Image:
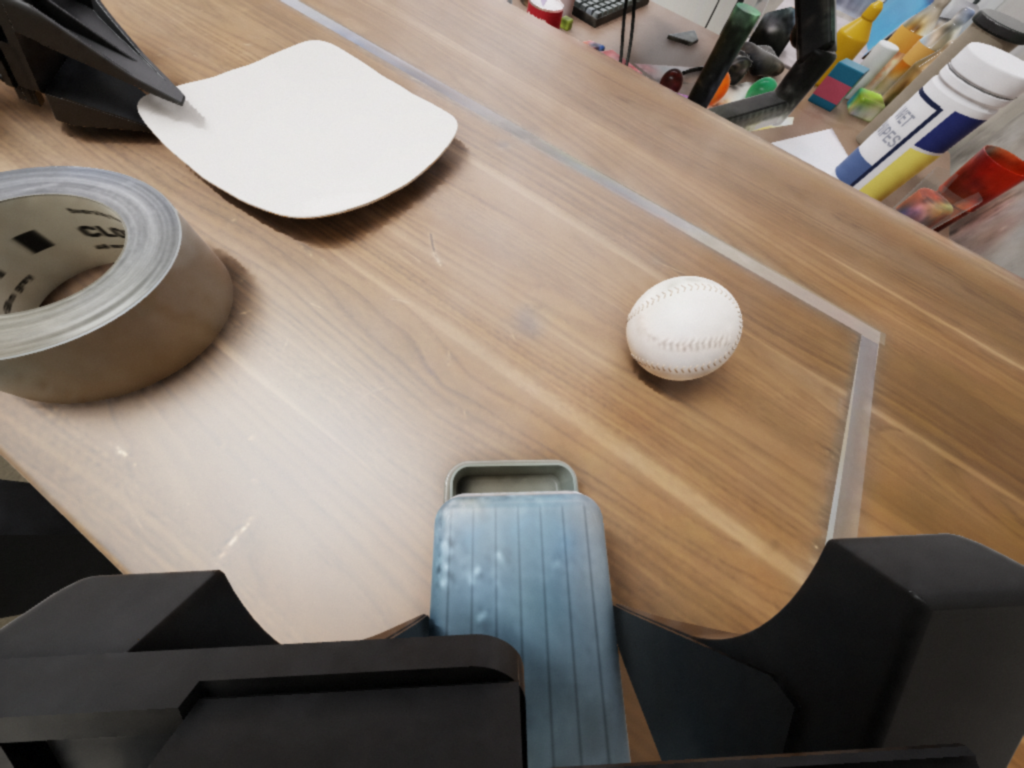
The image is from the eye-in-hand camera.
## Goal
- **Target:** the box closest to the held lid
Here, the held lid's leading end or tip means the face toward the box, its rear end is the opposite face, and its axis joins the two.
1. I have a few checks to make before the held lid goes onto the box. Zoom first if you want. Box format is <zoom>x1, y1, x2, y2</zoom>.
<zoom>280, 308, 740, 768</zoom>
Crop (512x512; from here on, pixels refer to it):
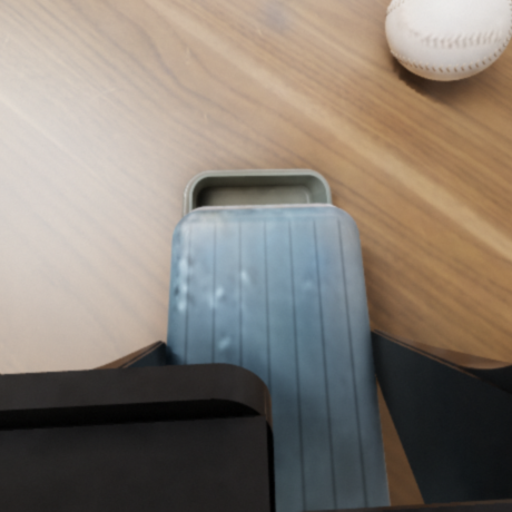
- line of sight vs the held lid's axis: 17 deg
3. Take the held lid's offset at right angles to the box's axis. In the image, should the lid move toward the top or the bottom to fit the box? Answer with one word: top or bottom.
top
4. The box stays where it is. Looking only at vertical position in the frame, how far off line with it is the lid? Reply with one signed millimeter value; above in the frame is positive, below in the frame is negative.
-21 mm
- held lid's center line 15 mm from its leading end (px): (270, 377)
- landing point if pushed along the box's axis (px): (261, 351)
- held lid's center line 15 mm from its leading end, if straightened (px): (276, 373)
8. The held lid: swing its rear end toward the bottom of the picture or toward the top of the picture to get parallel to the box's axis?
up
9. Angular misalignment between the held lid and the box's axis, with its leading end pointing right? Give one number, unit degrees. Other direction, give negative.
9
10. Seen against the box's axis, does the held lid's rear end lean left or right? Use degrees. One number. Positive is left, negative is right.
9
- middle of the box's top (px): (266, 297)
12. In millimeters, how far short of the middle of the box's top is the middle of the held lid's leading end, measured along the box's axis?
Unclear when looking along the axis: roughly 14 to 34 mm. A look from the side would settle it.
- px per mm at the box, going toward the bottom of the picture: 2.5
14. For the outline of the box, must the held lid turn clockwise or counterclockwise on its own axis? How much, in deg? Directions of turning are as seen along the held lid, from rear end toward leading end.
1 deg counterclockwise
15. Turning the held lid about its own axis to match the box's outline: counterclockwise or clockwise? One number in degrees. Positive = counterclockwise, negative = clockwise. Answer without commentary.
1
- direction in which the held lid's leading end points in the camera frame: [0.00, 0.35, 0.94]
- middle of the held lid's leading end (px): (268, 362)
